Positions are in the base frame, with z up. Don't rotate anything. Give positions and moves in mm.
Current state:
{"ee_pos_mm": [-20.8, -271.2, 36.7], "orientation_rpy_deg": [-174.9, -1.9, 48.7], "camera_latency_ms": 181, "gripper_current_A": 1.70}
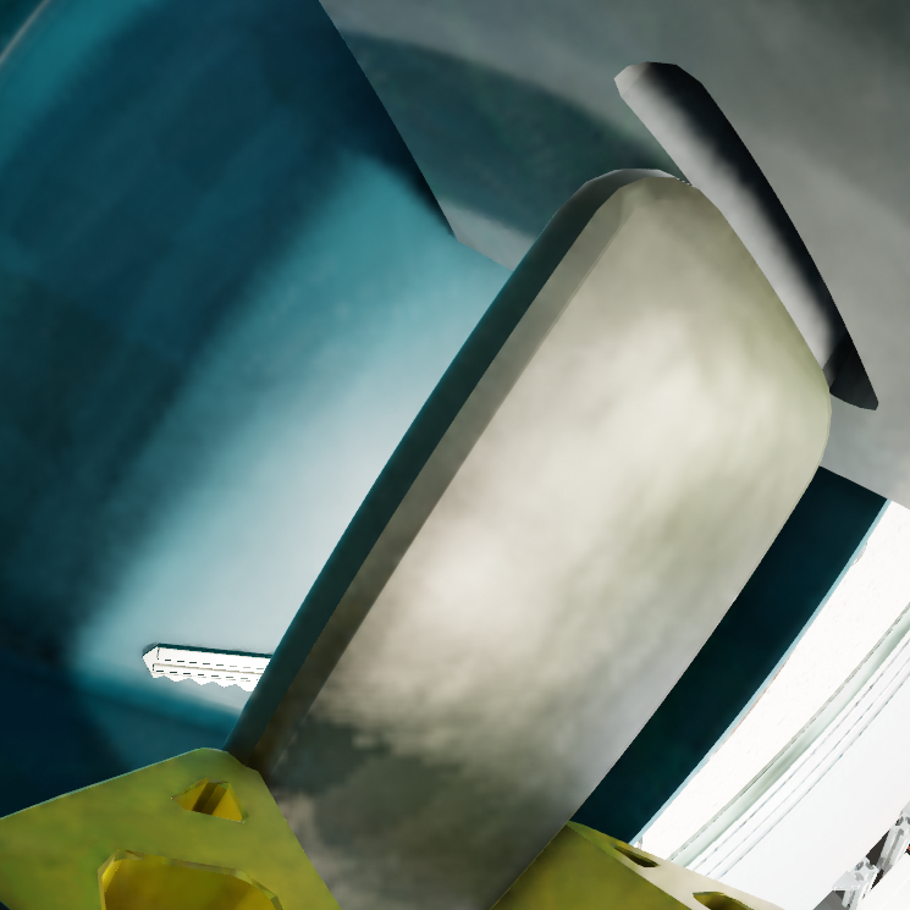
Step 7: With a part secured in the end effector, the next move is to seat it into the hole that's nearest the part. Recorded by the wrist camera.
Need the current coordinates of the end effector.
[-20.8, -271.2, 36.7]
